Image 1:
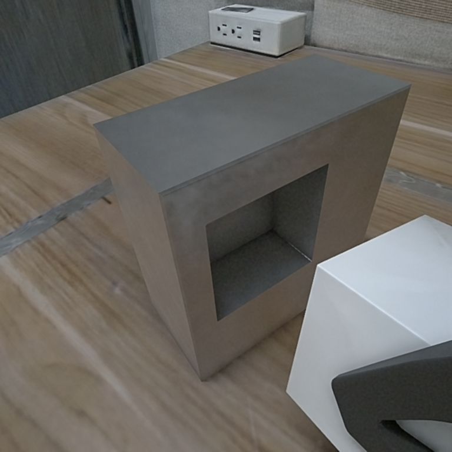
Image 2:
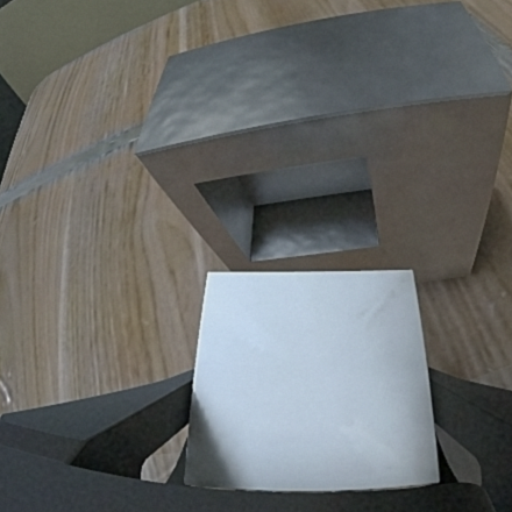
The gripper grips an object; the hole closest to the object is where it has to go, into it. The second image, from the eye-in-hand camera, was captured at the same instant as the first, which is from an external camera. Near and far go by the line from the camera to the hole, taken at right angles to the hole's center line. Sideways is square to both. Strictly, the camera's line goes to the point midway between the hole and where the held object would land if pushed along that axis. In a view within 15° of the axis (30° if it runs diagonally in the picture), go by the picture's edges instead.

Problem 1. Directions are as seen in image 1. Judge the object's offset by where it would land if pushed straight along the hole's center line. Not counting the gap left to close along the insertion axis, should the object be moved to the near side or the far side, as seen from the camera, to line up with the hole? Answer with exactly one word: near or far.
near

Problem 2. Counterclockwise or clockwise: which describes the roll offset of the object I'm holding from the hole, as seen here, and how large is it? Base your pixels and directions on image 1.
Clockwise, 12°.

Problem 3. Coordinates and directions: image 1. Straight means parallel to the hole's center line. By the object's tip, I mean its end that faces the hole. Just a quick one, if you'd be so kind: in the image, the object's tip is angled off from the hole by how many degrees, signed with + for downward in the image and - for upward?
+4°

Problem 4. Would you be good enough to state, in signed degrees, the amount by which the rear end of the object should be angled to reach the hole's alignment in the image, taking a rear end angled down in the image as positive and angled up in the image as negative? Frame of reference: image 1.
+4°

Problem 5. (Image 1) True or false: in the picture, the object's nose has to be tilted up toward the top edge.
True

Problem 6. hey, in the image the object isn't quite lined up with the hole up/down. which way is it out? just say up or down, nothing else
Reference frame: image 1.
up

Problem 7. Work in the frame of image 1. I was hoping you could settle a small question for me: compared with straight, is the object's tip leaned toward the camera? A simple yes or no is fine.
No
